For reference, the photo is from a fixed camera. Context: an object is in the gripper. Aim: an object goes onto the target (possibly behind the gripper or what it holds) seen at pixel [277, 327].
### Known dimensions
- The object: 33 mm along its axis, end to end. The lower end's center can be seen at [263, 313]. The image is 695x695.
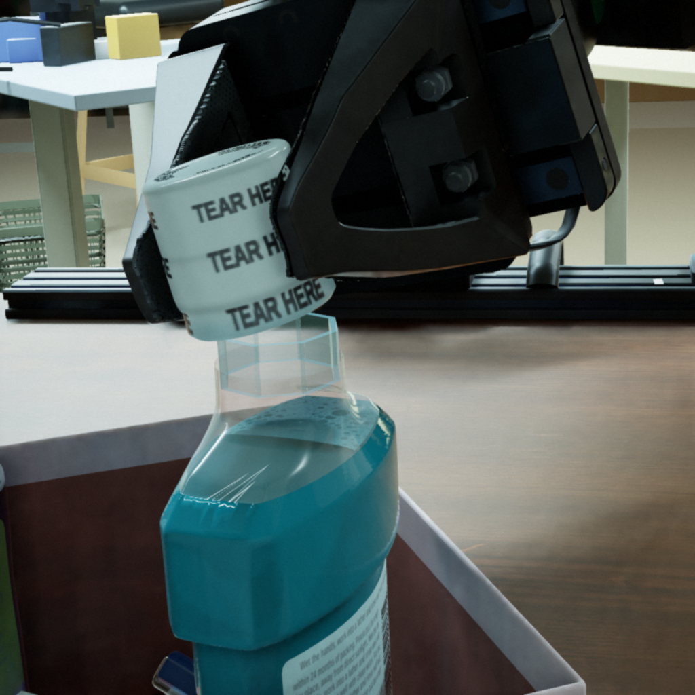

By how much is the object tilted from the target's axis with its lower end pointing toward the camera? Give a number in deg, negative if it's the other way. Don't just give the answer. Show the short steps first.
If it were straight, the object would be seen about 75° from end-on
It's seen about 77° from end-on
Its top leans 77 - 75 = 2° away from the camera, so its lower end points toward the camera
Final answer: 2
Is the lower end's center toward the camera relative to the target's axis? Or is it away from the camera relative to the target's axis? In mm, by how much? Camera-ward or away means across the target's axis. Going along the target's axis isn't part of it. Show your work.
Lower end at [263, 313], target at [277, 327]
Gap along the axis ≈ 4.0 mm
Pushed straight on, it lands at [264, 332]
Its miss has a component of 3.5 px toward the camera
Scale that way ≈ 1.35 px/mm
Offset = 3.5 / 1.35 = 2.6 mm
Final answer: 2.6 mm toward
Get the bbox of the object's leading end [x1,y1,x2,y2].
[189, 285, 337, 343]
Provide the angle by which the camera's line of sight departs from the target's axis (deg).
74
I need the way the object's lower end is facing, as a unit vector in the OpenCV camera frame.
[0.29, 0.92, 0.26]
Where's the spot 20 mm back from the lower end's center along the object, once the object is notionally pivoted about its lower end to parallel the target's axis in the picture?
[256, 217]
